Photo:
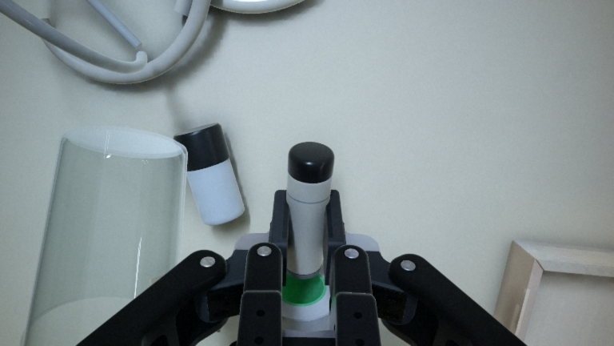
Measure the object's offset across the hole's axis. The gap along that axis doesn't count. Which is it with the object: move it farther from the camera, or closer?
Move it closer to the camera, 4.5 mm.
